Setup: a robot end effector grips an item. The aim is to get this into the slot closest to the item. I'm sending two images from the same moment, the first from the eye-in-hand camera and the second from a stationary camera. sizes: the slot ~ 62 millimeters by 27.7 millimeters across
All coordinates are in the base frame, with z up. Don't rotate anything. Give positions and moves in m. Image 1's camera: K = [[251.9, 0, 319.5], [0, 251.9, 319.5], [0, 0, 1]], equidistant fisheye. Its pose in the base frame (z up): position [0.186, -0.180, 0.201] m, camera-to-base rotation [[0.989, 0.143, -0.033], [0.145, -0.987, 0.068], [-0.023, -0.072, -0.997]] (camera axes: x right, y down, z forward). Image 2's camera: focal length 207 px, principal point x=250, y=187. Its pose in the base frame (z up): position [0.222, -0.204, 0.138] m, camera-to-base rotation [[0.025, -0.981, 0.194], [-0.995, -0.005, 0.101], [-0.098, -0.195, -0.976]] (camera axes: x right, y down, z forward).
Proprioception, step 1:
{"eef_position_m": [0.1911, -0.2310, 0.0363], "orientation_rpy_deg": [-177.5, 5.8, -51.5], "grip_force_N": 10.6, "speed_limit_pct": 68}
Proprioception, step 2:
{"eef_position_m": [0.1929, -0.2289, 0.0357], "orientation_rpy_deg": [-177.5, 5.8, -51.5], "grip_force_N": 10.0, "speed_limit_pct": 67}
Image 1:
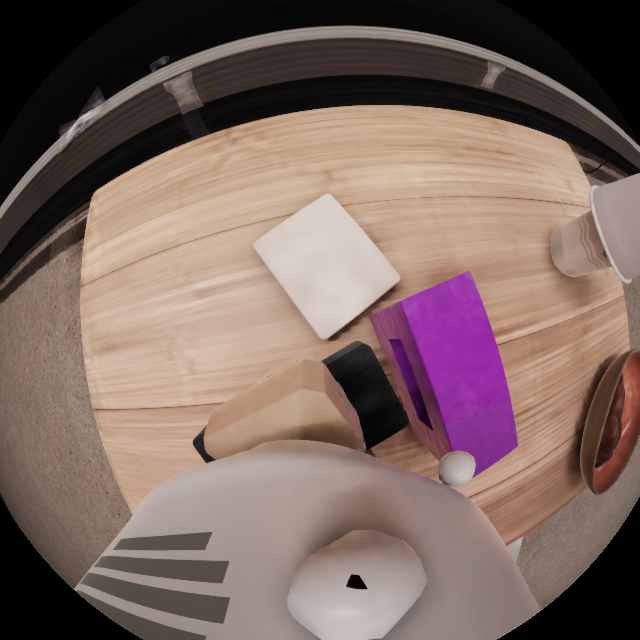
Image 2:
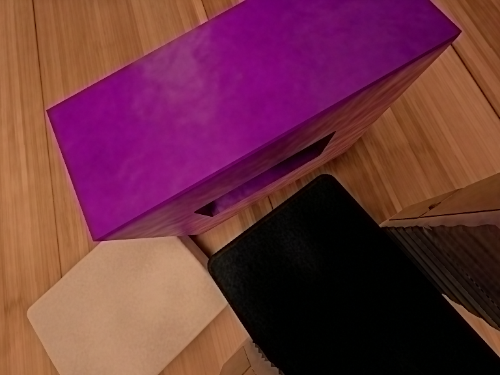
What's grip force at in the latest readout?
10.0 N
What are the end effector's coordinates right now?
[0.1929, -0.2289, 0.0357]
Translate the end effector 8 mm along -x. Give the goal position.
[0.1849, -0.2289, 0.0357]
